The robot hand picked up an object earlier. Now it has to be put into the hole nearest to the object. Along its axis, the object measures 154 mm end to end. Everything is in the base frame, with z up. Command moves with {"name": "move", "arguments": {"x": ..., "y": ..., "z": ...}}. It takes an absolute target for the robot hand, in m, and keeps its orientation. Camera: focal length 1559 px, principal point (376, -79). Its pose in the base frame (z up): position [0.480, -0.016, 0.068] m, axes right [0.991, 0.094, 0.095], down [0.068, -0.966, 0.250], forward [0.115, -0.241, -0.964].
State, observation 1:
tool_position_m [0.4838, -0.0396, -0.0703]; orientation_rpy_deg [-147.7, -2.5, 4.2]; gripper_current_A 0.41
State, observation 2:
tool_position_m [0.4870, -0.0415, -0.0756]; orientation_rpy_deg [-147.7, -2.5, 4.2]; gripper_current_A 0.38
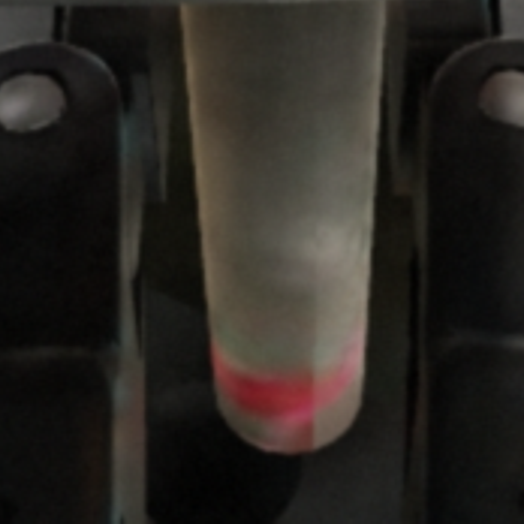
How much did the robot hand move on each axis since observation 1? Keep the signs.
[0.0032, -0.0019, -0.0053]

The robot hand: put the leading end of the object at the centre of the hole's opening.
{"name": "move", "arguments": {"x": 0.4775, "y": -0.0468, "z": -0.0674}}

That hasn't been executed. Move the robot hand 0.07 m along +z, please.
{"name": "move", "arguments": {"x": 0.4870, "y": -0.0415, "z": -0.0056}}
